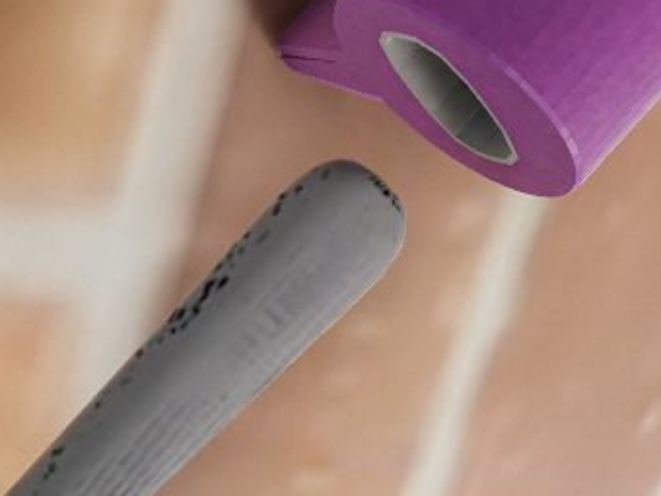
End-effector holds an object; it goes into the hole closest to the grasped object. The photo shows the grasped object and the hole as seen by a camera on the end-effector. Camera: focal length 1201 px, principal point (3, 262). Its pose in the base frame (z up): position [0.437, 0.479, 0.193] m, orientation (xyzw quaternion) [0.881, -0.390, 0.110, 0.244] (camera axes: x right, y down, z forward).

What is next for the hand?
Swing the object's tail end 2° right and 7° closer to the camera, pivoting on its leading end. Then guide it straight in.
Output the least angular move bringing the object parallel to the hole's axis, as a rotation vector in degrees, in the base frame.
[0, 7, -3]
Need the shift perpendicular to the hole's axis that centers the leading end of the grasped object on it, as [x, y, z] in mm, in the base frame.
[0.0, 0.6, -0.4]
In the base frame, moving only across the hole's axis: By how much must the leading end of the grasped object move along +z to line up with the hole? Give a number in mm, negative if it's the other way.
-0.4
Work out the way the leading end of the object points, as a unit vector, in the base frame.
[0.99, 0.05, 0.12]
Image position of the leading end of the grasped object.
(381, 183)
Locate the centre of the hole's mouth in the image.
(448, 99)
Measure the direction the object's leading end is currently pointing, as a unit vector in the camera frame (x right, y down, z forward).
[0.68, -0.72, -0.12]
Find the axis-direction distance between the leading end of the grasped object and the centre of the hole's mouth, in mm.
11.4 mm
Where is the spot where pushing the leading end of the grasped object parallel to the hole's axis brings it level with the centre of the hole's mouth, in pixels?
(453, 104)
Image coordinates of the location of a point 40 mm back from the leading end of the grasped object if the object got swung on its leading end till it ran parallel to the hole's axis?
(130, 460)
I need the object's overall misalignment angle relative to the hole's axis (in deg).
7°
